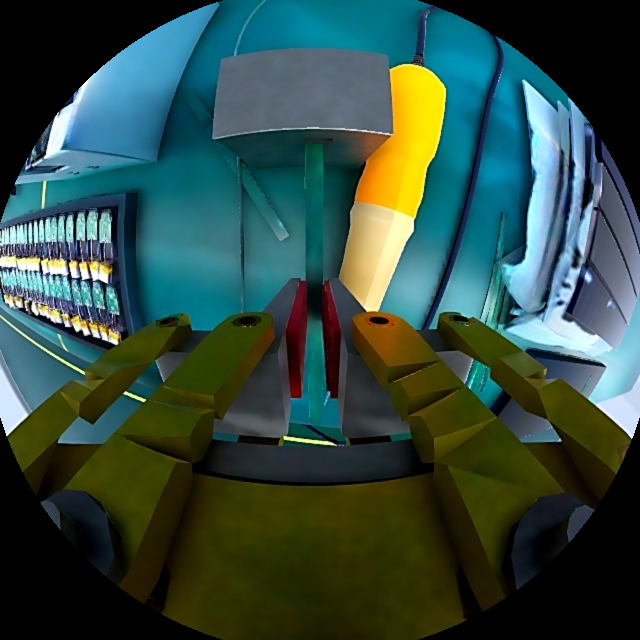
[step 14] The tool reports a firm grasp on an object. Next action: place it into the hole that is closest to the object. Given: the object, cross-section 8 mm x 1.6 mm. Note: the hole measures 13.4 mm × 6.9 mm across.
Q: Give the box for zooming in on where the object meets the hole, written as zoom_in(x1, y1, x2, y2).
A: zoom_in(270, 110, 370, 210)
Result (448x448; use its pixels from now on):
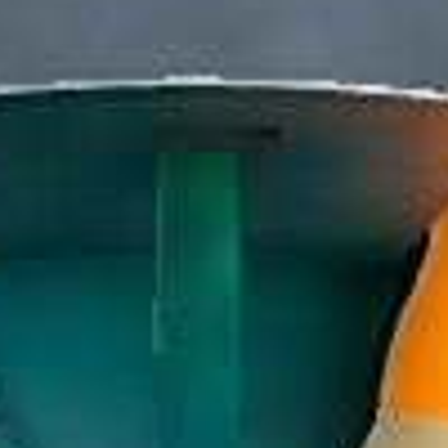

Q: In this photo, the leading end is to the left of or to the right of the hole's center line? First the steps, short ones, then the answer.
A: Leading end at [197, 152], hole at [216, 136]
Gap along the axis ≈ 0.6 mm
Pushed straight in, it lands at [197, 147]
Its miss has a component of 18.6 px left
Scale that way ≈ 10.17 px/mm
Offset = 18.6 / 10.17 = 1.8 mm
Answer: Left

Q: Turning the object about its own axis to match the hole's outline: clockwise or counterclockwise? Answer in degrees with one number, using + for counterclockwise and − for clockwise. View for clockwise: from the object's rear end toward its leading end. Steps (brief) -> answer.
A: Across its leading end, its midline runs from [157, 153] to [237, 152]
Matched to the hole, that would run from [157, 152] to [237, 152]
So it's rolled about 1° counterclockwise
Answer: -1

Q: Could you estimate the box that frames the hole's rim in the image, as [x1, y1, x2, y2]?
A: [145, 126, 288, 148]

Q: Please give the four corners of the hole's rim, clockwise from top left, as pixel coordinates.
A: [145, 126], [288, 127], [282, 148], [148, 147]

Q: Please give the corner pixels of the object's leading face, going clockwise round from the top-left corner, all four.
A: [157, 150], [237, 149], [237, 154], [157, 155]

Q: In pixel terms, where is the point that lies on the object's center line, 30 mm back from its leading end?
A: [197, 424]

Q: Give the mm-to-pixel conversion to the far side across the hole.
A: 3.0

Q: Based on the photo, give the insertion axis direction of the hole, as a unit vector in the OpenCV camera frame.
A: [0.01, -0.90, -0.43]

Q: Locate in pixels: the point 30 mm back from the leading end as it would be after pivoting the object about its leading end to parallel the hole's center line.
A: [195, 426]
